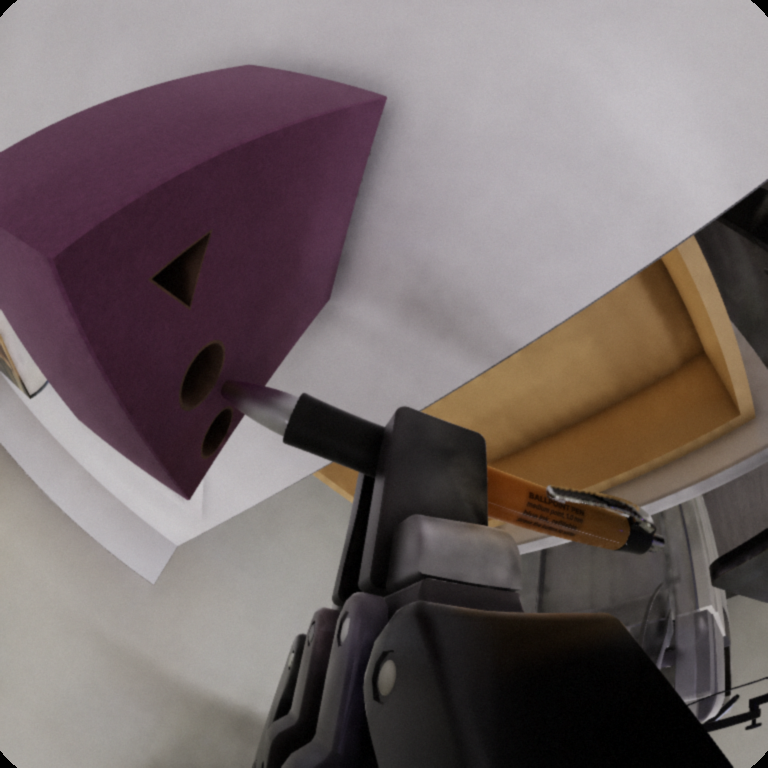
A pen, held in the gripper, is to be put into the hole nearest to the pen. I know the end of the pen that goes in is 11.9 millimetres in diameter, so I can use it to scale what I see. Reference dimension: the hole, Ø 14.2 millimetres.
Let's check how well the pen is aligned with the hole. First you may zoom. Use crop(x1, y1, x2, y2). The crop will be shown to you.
crop(140, 260, 420, 540)
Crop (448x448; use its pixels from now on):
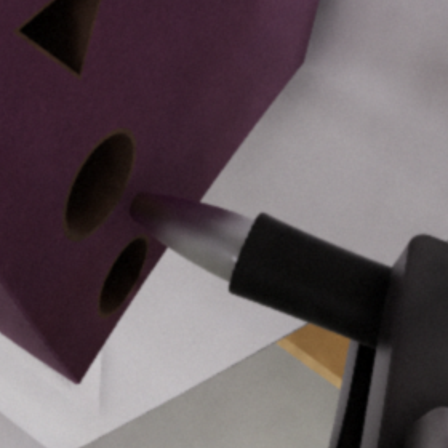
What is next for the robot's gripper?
Swing the pen's back end 5 degrees down in the image and 5 degrees towards the camera, pivoting on its leading end. Move the pen 8.9 mm towards the camera. Then slide it straight in.
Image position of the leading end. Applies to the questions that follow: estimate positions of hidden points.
(134, 203)
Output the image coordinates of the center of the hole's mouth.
(101, 185)
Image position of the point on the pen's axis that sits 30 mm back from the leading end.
(333, 288)
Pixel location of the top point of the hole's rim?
(128, 135)
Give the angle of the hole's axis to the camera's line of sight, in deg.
65 degrees
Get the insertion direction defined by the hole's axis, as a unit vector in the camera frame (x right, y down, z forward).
[-0.90, -0.44, -0.01]
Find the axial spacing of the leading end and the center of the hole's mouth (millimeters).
1.7 mm
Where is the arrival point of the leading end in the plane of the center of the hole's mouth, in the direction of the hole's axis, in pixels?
(124, 198)
